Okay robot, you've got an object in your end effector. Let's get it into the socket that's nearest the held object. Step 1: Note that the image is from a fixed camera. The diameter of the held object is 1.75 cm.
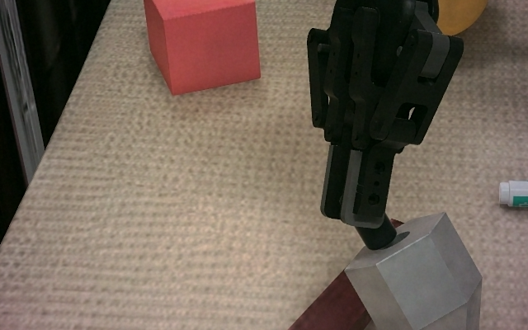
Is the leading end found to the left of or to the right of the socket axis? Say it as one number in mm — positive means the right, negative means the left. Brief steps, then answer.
Leading end at x=383, y=241, socket at x=394, y=240
Gap along the axis ≈ 2.4 mm
Pushed straight in, it lands at x=385, y=245
Its miss has a component of 10.1 px to the left
Scale that way ≈ 1.93 px/mm
Offset = 10.1 / 1.93 = 5.2 mm
Answer: -5.2
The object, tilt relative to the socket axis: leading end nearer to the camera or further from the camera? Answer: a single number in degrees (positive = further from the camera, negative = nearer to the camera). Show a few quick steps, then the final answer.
If it were straight, the object would be seen about 78° from end-on
It's seen about 68° from end-on
Its back end leans 78 - 68 = 10° nearer to the camera, so its leading end points further from the camera
Answer: 10
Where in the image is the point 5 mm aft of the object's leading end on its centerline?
x=378, y=233
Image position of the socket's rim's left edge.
x=378, y=249
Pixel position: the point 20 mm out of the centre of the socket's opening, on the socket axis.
x=375, y=207
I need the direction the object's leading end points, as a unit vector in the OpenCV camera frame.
[0.51, 0.81, 0.27]
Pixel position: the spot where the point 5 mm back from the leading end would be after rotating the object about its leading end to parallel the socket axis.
x=378, y=233
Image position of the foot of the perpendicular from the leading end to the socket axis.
x=392, y=236
